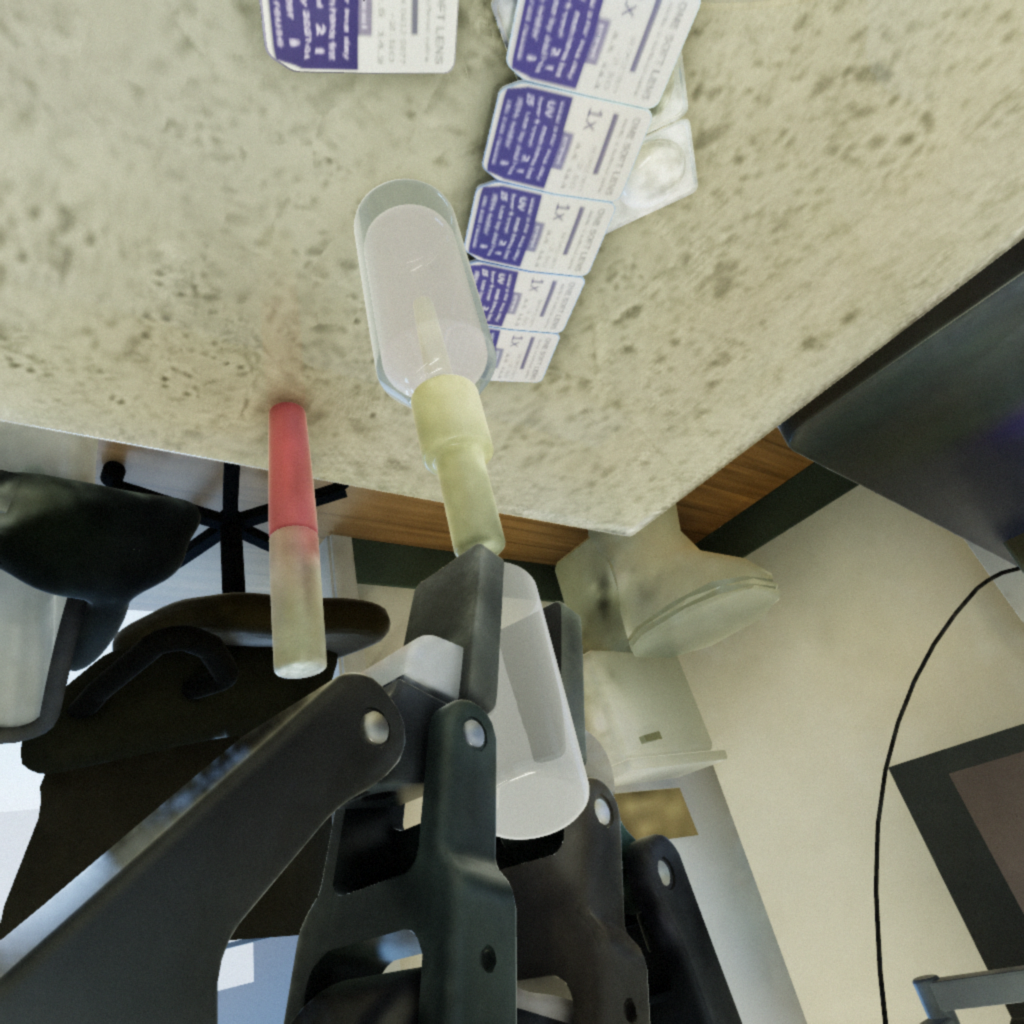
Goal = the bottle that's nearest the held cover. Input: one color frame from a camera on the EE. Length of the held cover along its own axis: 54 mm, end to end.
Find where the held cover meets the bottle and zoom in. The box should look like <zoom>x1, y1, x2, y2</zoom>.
<zoom>280, 450, 640, 810</zoom>
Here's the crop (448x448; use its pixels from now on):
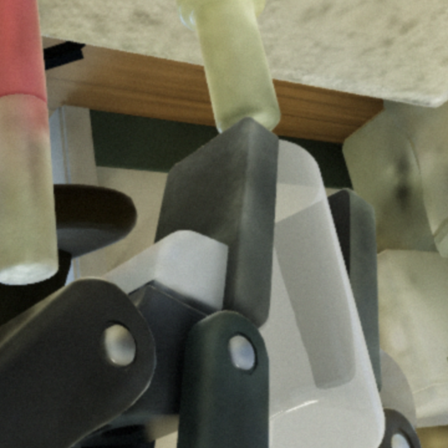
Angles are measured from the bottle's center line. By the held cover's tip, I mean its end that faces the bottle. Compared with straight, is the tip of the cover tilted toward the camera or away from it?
The tip is tilted 25.8° away from the camera.
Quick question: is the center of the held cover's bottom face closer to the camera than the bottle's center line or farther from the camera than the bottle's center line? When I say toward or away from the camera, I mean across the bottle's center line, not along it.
Farther
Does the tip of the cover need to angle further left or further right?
Further left
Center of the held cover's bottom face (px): (264, 184)
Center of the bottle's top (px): (250, 125)
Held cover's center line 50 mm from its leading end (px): (304, 420)
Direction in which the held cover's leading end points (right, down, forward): [-0.13, -0.53, 0.84]
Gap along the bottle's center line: 9.2 mm
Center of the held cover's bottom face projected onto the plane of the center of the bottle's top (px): (254, 140)
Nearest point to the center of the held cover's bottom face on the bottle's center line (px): (260, 170)
